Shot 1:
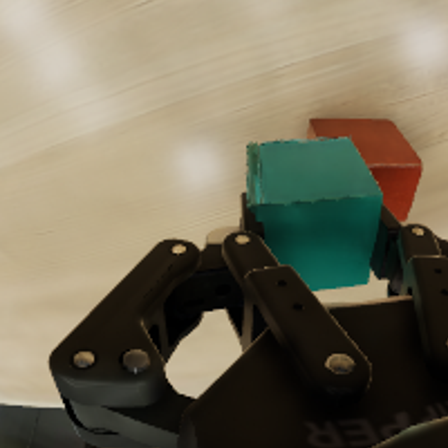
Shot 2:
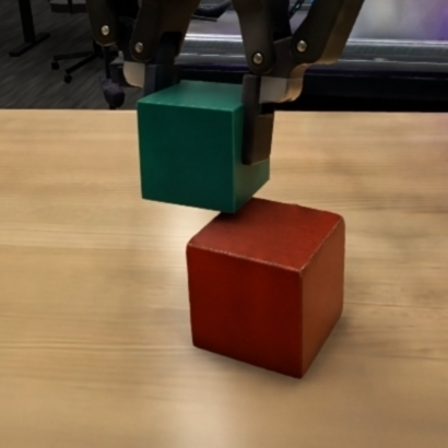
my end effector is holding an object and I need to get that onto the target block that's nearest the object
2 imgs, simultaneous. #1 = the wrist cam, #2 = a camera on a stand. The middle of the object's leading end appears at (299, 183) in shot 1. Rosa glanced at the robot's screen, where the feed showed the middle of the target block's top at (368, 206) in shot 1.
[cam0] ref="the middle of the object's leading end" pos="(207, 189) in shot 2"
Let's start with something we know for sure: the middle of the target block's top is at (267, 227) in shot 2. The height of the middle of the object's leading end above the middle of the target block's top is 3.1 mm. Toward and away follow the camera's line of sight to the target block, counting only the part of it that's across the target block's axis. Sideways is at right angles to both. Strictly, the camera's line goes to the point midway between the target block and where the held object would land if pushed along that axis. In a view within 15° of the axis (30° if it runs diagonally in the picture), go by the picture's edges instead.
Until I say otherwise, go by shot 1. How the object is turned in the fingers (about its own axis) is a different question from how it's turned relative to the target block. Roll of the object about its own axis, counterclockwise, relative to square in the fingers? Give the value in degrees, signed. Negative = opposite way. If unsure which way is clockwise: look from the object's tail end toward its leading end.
5
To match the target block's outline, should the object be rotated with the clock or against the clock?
with
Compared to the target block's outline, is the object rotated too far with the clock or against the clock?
against
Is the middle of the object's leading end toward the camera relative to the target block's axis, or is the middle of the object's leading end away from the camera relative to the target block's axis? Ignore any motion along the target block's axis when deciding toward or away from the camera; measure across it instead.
toward
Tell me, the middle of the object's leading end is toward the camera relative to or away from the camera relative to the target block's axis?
toward
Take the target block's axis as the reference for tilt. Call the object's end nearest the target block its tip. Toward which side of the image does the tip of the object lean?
Left
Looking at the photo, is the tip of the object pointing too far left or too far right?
It's pointing too far left.
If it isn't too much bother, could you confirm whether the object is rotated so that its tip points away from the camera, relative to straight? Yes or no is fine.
Yes
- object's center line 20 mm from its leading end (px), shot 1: (307, 208)
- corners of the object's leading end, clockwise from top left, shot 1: (246, 141), (350, 133), (344, 219), (252, 227)
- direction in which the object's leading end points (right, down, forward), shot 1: [-0.02, -0.42, 0.91]
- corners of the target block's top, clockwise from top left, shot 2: (183, 242), (240, 193), (346, 213), (302, 270)
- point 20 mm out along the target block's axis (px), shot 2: (267, 183)
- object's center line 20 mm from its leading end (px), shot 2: (207, 147)
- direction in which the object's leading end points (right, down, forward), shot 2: [0.01, 0.95, 0.31]
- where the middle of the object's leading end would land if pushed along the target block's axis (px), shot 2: (208, 195)
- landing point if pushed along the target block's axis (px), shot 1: (298, 179)
